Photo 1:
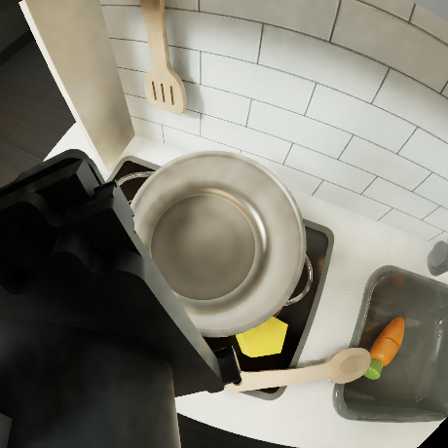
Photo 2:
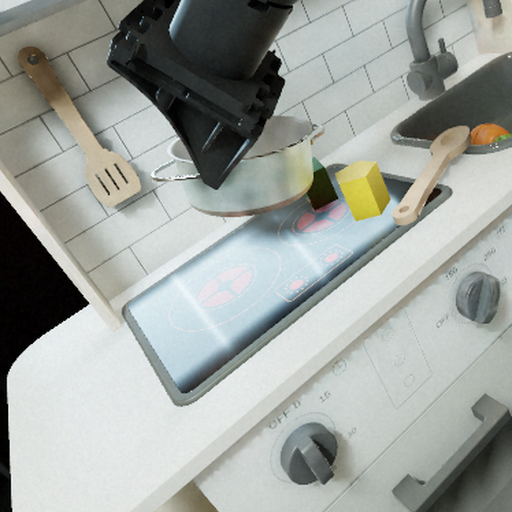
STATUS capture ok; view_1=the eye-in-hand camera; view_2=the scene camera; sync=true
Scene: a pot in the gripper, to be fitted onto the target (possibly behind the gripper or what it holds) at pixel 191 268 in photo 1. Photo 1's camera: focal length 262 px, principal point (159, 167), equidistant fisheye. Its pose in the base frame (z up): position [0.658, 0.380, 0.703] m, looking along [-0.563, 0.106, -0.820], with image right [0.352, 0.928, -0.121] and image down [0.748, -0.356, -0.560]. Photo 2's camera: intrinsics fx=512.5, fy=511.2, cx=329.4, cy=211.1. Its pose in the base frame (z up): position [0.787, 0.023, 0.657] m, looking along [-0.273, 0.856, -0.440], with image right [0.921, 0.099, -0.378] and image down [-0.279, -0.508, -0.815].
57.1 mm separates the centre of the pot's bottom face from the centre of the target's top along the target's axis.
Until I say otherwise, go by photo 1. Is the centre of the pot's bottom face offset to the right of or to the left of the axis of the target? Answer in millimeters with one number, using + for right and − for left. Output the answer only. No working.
11.4

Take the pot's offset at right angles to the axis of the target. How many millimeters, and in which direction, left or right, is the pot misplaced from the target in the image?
11.4 mm, right

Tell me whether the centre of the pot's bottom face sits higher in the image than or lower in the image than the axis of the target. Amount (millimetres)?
4.6 mm higher

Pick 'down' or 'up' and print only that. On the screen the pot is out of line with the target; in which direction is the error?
up

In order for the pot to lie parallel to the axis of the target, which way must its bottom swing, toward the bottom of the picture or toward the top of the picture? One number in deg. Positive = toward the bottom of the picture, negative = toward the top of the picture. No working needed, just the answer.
13

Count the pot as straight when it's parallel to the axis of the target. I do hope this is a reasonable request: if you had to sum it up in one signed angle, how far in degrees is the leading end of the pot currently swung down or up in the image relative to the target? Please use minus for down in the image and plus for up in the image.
+13°

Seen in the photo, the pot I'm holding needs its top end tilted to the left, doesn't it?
Yes
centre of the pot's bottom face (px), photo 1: (205, 246)
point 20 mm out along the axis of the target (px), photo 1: (191, 263)
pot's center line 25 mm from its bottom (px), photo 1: (212, 244)
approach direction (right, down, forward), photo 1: [0.12, 0.56, 0.82]
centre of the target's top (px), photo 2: (277, 251)
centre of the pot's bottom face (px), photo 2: (252, 192)
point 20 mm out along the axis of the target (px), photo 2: (268, 233)
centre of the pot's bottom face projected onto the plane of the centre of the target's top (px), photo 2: (279, 243)
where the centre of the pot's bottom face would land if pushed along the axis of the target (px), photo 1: (203, 263)
